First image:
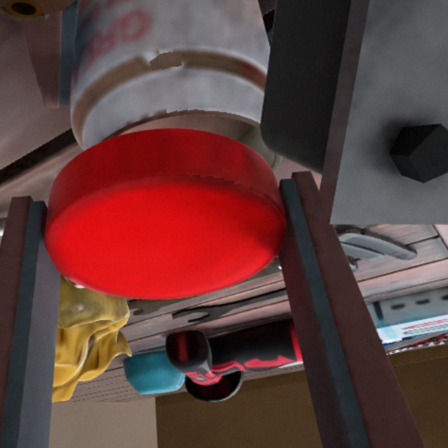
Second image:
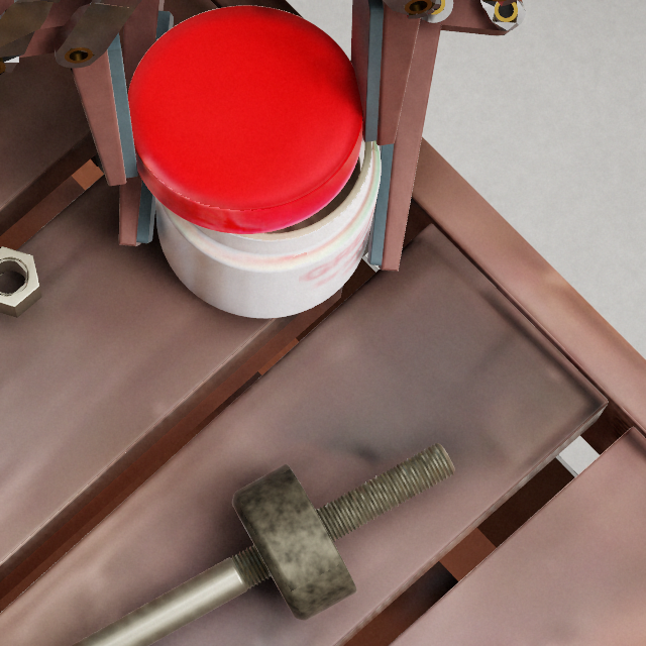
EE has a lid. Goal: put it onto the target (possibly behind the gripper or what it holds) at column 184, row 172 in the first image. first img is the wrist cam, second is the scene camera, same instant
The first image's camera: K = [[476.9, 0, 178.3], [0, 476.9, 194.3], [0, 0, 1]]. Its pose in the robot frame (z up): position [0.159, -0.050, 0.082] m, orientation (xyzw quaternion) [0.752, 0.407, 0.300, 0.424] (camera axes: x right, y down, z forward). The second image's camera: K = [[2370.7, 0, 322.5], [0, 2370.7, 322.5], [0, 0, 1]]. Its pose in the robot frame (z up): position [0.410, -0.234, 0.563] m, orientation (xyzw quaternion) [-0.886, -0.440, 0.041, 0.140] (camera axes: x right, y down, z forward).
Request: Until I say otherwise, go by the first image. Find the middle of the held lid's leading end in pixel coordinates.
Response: (164, 206)
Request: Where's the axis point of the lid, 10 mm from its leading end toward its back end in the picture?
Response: (167, 240)
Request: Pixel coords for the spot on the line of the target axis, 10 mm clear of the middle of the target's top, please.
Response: (188, 206)
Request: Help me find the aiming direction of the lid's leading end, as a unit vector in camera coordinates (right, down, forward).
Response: [-0.08, -0.80, 0.59]
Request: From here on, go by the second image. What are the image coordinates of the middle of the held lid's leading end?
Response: (246, 131)
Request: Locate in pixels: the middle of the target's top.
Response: (269, 142)
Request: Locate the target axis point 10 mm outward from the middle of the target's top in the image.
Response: (270, 127)
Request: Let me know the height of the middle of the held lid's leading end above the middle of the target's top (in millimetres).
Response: 9.2 mm
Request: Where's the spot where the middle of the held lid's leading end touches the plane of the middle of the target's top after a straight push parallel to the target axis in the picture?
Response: (245, 145)
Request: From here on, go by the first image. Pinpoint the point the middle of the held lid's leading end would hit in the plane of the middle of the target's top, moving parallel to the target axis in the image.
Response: (161, 174)
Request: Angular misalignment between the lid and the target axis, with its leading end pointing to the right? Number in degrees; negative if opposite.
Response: 1
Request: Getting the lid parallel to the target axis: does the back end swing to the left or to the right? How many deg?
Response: right, 1°
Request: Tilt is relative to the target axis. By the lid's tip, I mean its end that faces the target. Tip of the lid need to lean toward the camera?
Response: Yes
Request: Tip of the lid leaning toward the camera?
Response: No
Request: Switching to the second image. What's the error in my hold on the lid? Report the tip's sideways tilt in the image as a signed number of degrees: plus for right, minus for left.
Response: 3°
